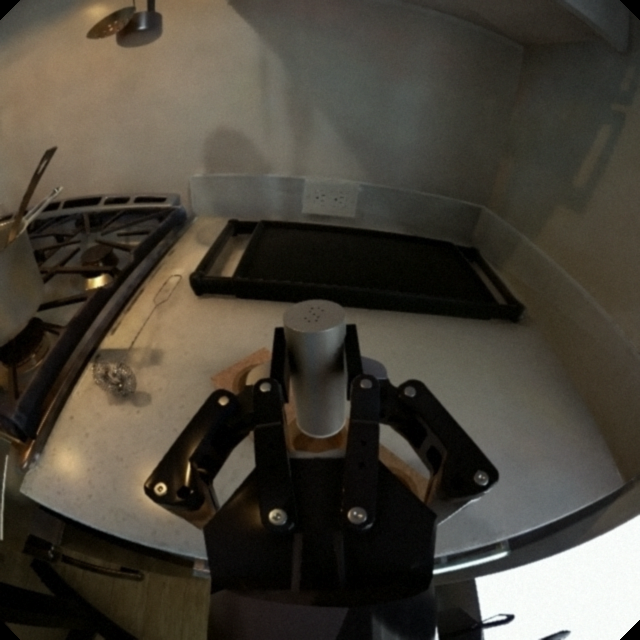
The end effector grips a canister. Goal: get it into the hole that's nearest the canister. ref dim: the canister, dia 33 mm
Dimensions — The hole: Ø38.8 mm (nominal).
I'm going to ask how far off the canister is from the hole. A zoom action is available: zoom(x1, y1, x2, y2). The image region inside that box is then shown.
zoom(210, 280, 450, 520)
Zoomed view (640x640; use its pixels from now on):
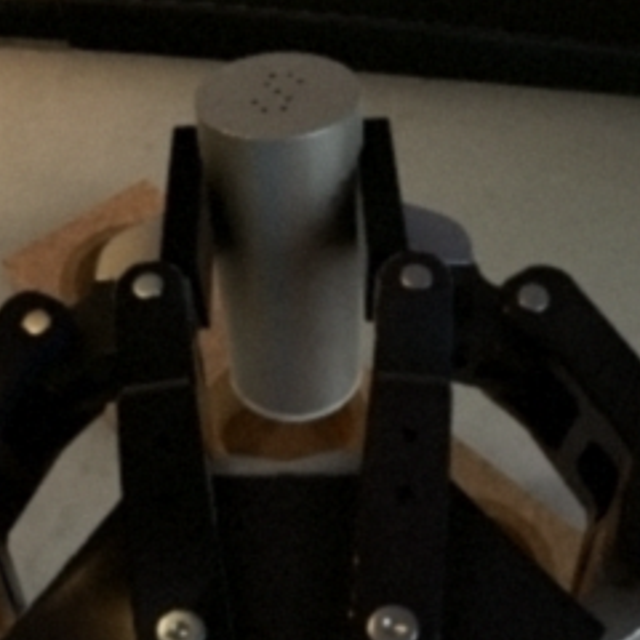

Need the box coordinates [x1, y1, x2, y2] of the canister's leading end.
[230, 321, 362, 422]

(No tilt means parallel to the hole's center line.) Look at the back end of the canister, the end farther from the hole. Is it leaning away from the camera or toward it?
Away

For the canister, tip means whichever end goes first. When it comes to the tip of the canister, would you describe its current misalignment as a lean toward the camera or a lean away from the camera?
Toward

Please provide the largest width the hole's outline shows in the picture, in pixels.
137

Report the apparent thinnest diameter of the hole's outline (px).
117

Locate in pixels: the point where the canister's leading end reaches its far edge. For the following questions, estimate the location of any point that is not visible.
[306, 321]

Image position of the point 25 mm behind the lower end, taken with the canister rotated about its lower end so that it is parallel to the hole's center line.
[306, 311]

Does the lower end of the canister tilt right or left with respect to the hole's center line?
right

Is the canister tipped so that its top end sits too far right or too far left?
left

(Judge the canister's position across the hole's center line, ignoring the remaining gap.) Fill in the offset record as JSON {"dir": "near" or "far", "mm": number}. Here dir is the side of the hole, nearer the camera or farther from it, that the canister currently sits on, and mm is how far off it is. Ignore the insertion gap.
{"dir": "near", "mm": 2.3}

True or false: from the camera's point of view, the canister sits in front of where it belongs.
True

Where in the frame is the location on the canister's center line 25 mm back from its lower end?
[291, 299]

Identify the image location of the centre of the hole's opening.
[285, 421]

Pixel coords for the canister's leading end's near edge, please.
[284, 421]

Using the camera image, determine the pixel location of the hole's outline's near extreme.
[273, 481]

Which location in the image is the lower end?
[295, 369]

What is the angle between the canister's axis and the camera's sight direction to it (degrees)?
39.8

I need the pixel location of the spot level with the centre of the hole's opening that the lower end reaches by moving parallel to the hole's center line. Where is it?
[284, 428]

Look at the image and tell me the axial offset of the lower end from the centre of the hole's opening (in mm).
32.2
